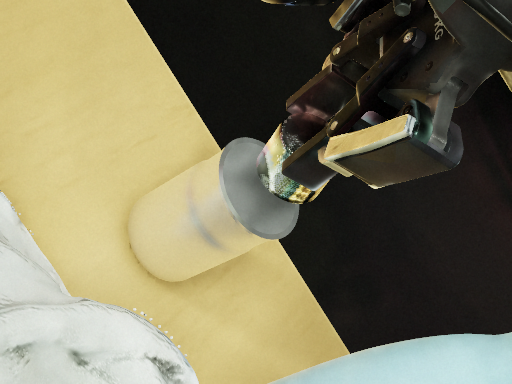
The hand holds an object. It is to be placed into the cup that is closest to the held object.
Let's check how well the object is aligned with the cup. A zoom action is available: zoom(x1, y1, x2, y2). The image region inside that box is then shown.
zoom(160, 90, 350, 280)
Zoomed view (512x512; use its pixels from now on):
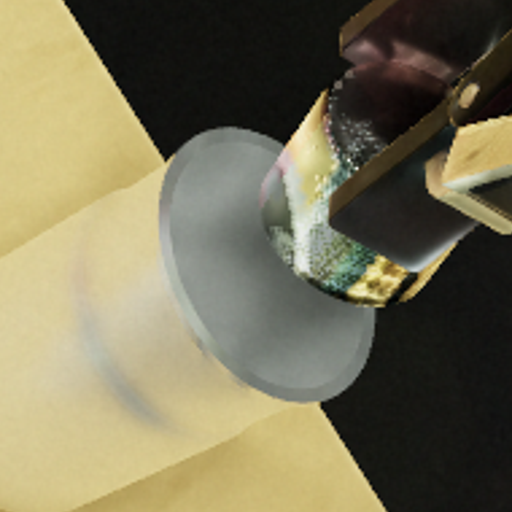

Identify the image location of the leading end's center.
[345, 229]

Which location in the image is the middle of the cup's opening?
[267, 264]

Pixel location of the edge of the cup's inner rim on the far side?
[341, 226]

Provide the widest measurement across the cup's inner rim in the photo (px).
261 px

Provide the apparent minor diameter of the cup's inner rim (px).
169 px

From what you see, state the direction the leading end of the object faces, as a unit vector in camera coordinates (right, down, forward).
[-0.39, 0.57, 0.72]

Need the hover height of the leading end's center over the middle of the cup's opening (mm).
16 mm

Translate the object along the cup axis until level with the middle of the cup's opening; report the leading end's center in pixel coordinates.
[291, 257]

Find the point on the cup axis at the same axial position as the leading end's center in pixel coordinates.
[322, 236]

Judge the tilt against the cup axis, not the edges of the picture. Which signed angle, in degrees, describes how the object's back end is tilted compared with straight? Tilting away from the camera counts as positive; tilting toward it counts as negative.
-9°

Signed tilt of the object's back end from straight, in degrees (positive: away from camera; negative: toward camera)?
-9°

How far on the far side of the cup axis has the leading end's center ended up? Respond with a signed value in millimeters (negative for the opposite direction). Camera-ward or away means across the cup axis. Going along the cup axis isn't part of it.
7

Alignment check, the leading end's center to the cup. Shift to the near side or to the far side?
Near side
